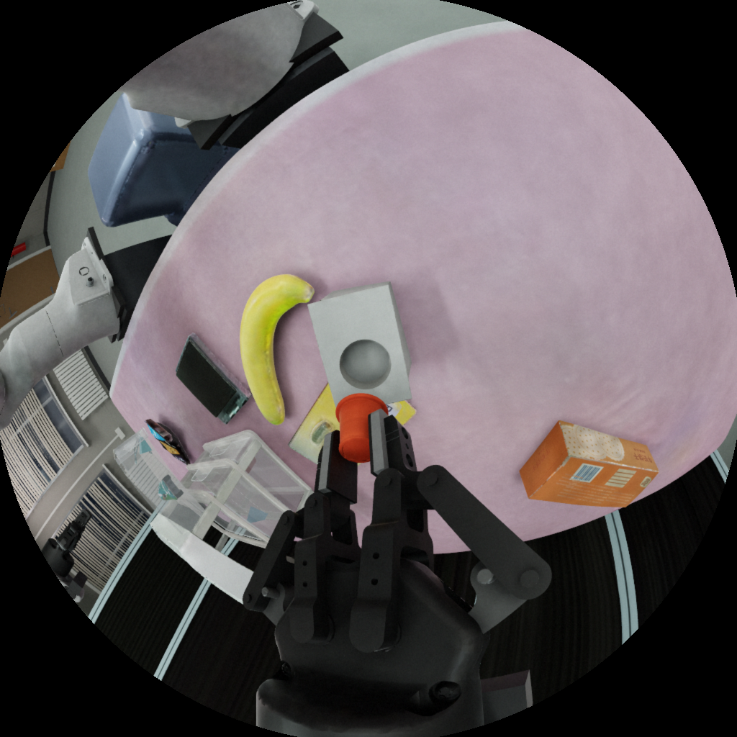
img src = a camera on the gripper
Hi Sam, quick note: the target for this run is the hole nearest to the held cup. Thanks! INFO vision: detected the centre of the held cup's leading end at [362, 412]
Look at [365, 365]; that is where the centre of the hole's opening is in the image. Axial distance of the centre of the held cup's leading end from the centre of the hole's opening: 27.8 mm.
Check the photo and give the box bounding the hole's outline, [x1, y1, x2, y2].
[339, 339, 391, 389]
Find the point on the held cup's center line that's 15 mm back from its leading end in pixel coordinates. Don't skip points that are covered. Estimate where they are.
[360, 431]
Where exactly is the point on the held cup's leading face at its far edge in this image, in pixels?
[360, 430]
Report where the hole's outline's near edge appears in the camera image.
[367, 339]
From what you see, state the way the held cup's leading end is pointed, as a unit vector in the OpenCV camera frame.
[0.02, -0.56, 0.83]
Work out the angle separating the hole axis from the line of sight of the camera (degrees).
14.9°
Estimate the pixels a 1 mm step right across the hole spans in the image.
1.5
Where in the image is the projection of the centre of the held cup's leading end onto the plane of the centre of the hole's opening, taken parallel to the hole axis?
[363, 395]
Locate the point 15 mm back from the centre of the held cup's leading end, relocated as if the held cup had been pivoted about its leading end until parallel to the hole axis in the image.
[361, 424]
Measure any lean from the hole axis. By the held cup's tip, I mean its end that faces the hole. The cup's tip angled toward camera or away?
toward
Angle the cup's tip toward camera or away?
away
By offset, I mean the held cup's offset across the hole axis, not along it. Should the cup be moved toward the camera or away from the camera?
toward the camera
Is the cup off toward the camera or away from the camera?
away from the camera
